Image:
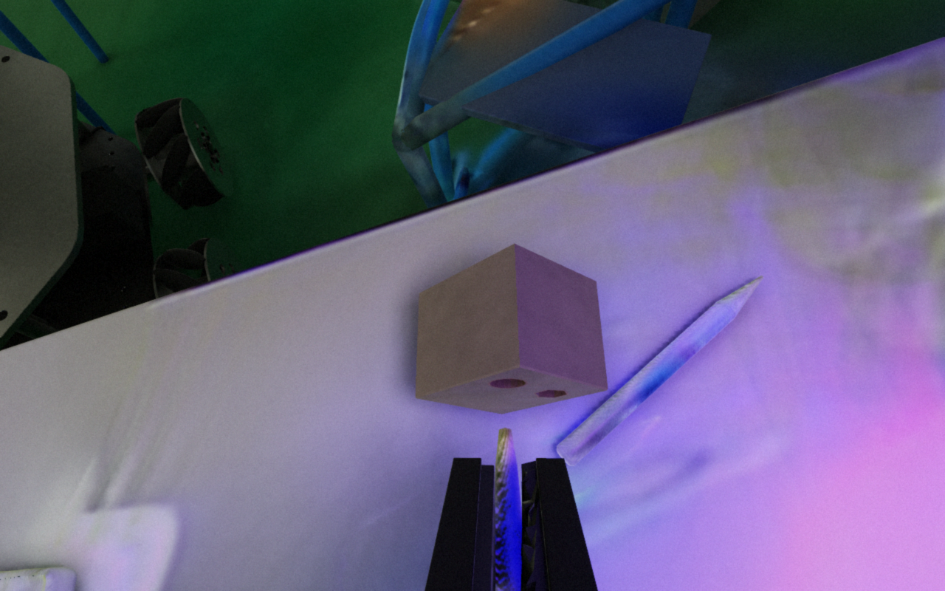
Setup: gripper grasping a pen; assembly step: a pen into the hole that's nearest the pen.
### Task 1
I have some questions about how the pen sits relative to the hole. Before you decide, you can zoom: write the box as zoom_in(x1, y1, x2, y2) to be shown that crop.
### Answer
zoom_in(400, 350, 630, 580)
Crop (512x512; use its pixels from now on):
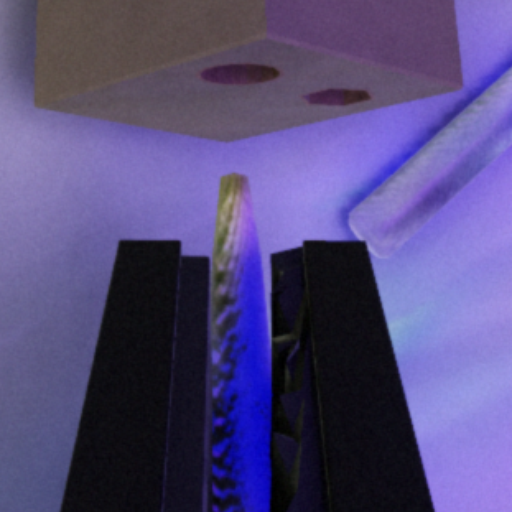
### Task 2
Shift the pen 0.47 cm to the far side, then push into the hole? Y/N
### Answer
Yes. It's already straight, so go ahead.
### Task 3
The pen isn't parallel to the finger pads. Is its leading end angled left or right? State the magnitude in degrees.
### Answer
Left, 1°
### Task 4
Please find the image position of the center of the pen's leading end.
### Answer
[234, 172]
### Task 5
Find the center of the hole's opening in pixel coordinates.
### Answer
[239, 74]
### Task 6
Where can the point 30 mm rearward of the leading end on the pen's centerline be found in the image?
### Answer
[242, 458]
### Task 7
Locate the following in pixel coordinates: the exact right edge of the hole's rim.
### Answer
[280, 73]
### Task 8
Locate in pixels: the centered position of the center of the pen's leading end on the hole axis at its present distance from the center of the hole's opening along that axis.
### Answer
[243, 179]
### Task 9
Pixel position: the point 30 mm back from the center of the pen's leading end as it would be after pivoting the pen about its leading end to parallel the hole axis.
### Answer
[242, 459]
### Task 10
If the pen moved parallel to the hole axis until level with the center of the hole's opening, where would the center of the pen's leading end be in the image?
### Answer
[230, 64]
